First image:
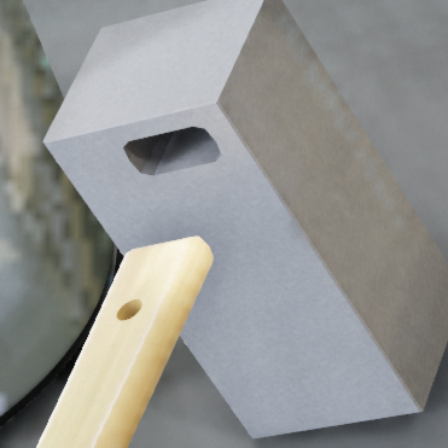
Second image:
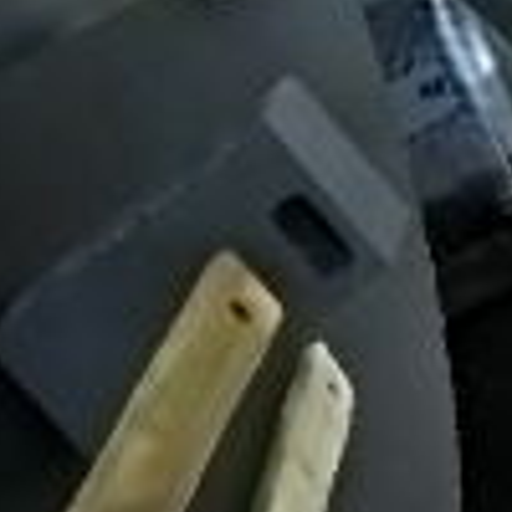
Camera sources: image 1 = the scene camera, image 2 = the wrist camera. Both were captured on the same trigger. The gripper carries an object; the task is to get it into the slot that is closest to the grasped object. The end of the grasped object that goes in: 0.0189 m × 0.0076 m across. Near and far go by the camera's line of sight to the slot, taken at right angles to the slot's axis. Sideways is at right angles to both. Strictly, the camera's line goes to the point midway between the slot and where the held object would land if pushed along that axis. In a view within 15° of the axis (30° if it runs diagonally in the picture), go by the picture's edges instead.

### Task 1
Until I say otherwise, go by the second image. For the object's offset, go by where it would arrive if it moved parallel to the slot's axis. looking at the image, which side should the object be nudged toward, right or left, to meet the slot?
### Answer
right

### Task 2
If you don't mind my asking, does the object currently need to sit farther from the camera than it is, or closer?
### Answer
closer

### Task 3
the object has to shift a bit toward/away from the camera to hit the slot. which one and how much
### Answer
toward, 11 mm
